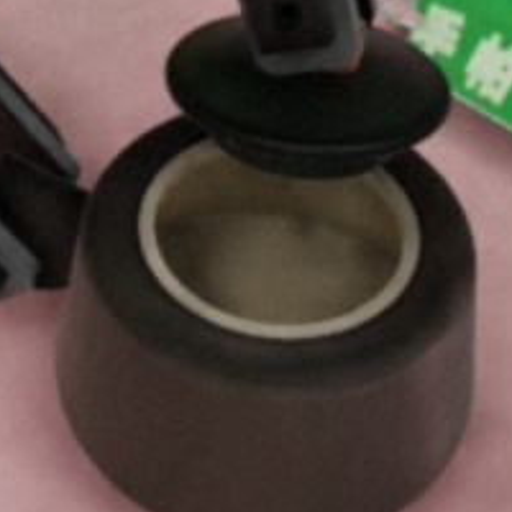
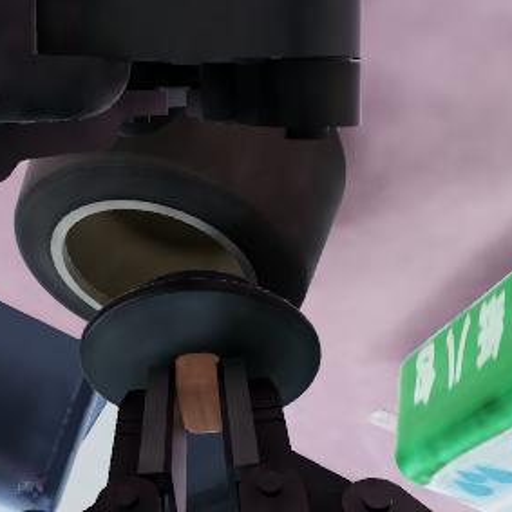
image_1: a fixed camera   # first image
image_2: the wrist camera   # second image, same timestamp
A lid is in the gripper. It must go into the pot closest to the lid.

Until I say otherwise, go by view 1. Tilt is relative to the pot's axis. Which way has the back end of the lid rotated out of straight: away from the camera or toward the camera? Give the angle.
Away from the camera, 13°
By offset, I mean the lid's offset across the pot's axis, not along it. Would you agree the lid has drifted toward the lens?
No
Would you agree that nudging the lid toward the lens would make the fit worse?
No
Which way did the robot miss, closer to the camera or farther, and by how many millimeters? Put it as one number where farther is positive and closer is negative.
+16.7 mm
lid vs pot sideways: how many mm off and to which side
2.4 mm, right
